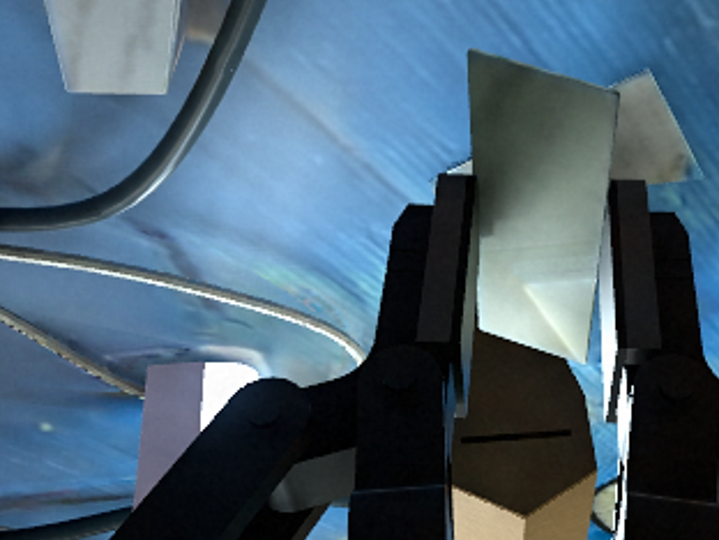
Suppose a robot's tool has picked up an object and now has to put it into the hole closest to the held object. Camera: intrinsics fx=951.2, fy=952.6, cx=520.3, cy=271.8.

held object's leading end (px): (531, 346)
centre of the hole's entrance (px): (516, 436)
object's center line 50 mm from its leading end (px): (538, 168)
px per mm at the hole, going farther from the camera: 3.8
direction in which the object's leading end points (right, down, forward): [-0.01, 0.66, 0.75]
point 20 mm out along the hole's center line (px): (517, 387)
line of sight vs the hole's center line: 31°
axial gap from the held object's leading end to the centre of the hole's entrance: 31.5 mm
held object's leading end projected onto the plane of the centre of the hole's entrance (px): (527, 428)
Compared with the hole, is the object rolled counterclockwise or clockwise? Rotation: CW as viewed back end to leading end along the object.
clockwise
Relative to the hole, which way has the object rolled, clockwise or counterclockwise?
clockwise
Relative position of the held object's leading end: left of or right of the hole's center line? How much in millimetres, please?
right, 2.6 mm
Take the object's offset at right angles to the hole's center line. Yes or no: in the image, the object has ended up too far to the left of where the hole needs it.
No
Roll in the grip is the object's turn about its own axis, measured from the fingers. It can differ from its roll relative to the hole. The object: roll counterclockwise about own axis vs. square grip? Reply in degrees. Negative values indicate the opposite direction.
-22
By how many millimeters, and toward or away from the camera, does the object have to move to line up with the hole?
2.5 mm toward the camera.
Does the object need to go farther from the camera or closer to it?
Closer to the camera, by 2.5 mm.
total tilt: 0°
